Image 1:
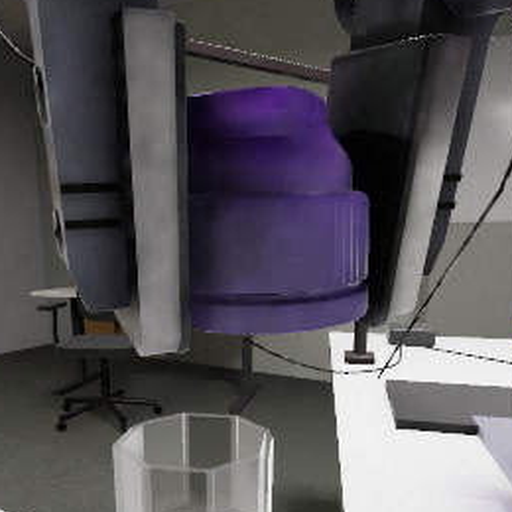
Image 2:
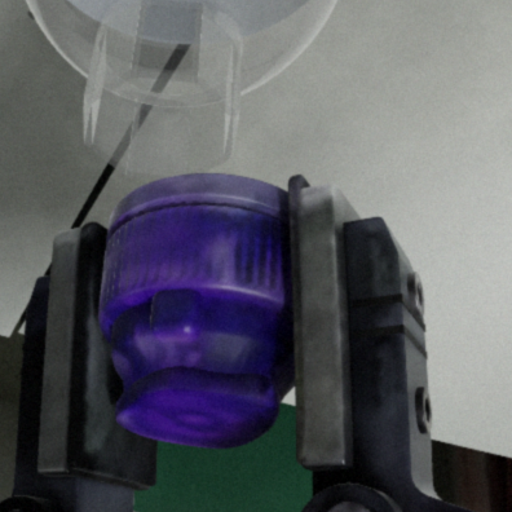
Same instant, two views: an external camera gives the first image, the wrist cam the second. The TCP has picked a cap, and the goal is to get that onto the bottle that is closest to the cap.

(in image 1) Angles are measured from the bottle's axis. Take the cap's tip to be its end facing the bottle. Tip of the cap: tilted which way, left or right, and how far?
2° to the right

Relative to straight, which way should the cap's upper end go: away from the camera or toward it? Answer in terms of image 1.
Its upper end should go away from the camera.
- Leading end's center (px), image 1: (260, 309)
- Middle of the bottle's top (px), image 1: (194, 437)
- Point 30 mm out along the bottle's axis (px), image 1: (192, 253)
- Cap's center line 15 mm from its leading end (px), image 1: (258, 208)
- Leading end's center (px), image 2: (218, 236)
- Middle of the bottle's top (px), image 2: (158, 130)
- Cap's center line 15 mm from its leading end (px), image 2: (210, 329)
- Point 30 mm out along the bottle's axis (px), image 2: (142, 283)
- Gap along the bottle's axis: 22 mm
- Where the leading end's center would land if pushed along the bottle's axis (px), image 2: (222, 130)
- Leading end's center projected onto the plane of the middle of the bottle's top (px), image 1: (257, 439)

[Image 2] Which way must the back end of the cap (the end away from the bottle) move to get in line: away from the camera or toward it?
Toward it
